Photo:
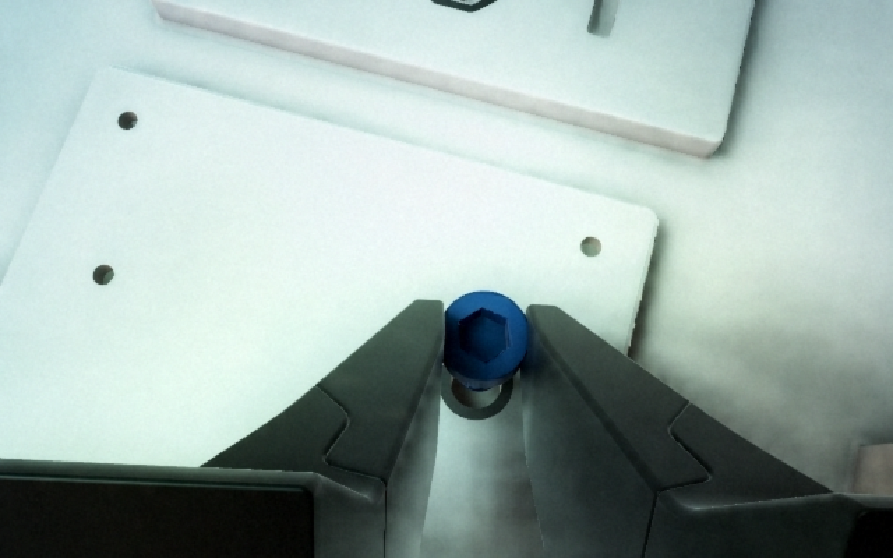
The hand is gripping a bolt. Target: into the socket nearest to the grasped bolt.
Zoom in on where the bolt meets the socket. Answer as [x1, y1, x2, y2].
[410, 300, 550, 440]
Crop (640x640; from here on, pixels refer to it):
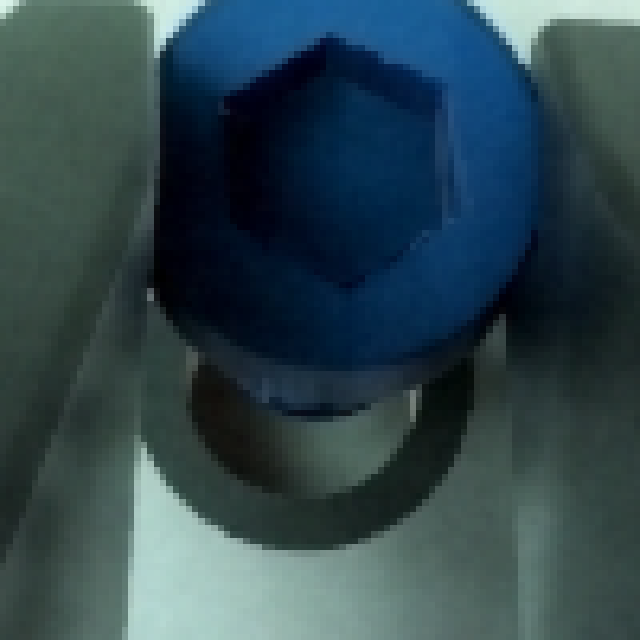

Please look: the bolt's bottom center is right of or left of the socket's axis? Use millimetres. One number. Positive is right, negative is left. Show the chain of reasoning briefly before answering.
Bottom at (317, 311), socket at (302, 378)
Gap along the axis ≈ 0.9 mm
Pushed straight in, it lands at (316, 314)
Its miss has a component of 15.3 px right
Scale that way ≈ 26.74 px/mm
Offset = 15.3 / 26.74 = 0.6 mm
So: 0.6

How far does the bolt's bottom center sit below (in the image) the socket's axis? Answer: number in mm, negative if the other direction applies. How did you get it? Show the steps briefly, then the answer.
Bottom at (317, 311), socket at (302, 378)
Gap along the axis ≈ 0.9 mm
Pushed straight in, it lands at (316, 314)
Its miss has a component of 63.7 px up in the image
Scale that way ≈ 26.68 px/mm
Offset = 63.7 / 26.68 = 2.4 mm
So: -2.4

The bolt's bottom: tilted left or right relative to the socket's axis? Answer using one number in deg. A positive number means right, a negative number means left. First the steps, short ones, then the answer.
Bottom at (317, 311)
20 mm back along its center line: (331, 210)
If it were straight, that would be at (327, 221)
The difference has a component of 4.1 px right
At about 31.34 px/mm, that's 4.1 / 31.34 = 0.1 mm
Its tail end leans asin(0.1 / 20) = 0° that way
So: 0

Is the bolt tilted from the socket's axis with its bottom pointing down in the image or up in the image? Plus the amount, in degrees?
1 degree down

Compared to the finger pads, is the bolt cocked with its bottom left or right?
Right

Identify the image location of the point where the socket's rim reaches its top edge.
(300, 260)

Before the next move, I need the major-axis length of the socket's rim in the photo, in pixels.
238

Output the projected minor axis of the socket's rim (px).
232

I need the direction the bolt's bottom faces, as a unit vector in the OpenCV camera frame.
[0.02, 0.27, 0.96]

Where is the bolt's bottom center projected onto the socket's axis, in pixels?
(302, 375)
